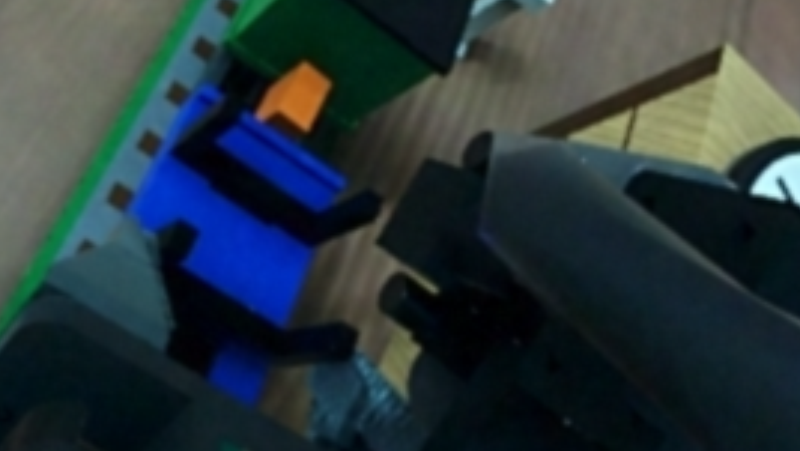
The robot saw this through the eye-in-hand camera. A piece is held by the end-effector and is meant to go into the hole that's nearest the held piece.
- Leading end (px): (190, 311)
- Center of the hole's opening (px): (179, 343)
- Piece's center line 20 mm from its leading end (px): (223, 303)
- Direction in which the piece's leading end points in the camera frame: [-0.44, 0.24, 0.87]
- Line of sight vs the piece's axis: 26 deg
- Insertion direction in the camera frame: [-0.44, 0.29, 0.85]
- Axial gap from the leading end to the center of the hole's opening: 2 mm
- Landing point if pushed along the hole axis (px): (187, 312)
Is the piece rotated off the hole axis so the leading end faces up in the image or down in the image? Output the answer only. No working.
Up
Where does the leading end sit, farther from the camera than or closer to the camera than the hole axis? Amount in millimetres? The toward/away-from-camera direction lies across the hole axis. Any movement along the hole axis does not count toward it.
5 mm farther
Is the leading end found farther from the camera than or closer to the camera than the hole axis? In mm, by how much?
5 mm farther
